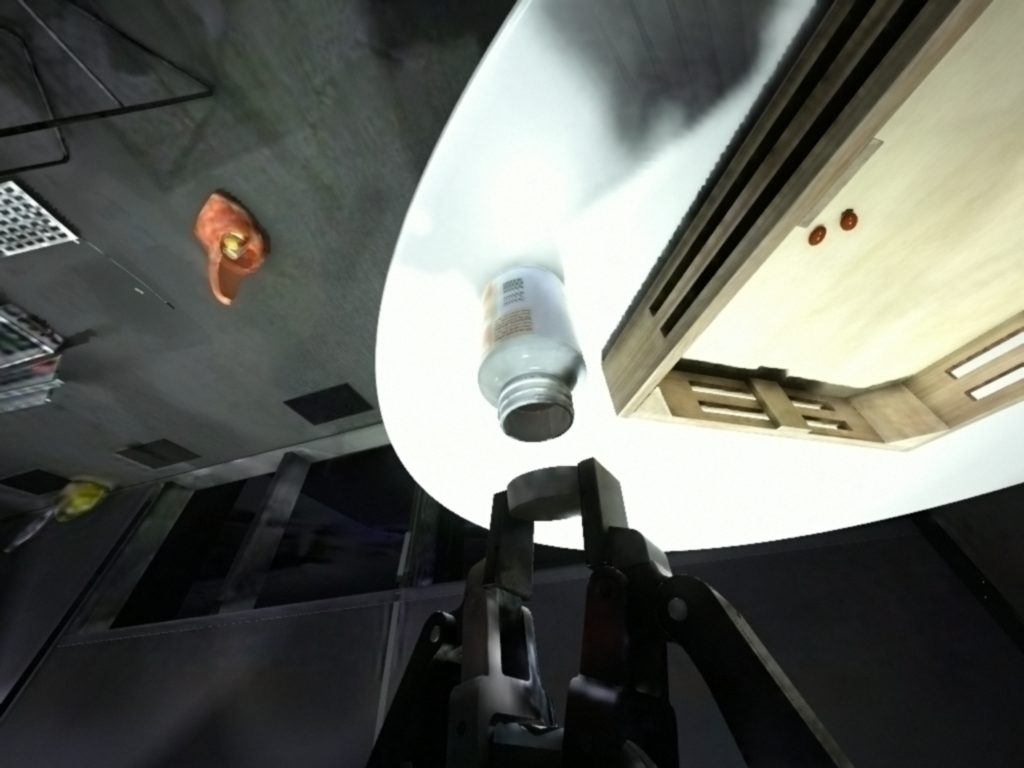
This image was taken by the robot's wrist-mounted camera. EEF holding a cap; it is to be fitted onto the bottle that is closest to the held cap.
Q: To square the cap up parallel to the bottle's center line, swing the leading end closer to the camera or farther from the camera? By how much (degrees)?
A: 6° farther
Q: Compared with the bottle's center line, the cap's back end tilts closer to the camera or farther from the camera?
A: Farther
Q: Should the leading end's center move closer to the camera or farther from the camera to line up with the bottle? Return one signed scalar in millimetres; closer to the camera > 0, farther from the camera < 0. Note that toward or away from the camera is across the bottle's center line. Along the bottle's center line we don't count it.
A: 7
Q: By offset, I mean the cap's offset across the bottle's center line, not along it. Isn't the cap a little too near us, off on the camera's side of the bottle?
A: No
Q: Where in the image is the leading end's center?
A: [553, 483]
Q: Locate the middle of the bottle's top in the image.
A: [536, 423]
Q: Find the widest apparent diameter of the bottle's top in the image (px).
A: 75
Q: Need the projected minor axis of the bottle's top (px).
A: 42
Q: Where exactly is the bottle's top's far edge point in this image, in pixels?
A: [539, 442]
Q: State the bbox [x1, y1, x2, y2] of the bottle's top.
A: [499, 400, 574, 442]
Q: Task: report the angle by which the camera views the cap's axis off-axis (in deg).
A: 72
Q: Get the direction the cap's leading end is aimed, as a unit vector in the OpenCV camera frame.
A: [-0.09, -0.81, 0.57]
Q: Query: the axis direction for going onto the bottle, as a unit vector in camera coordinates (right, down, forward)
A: [-0.04, -0.75, 0.66]
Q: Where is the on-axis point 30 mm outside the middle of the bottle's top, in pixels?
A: [543, 484]
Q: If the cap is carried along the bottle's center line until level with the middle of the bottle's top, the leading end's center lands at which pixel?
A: [546, 430]
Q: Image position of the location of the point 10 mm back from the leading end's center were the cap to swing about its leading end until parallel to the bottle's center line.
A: [556, 506]
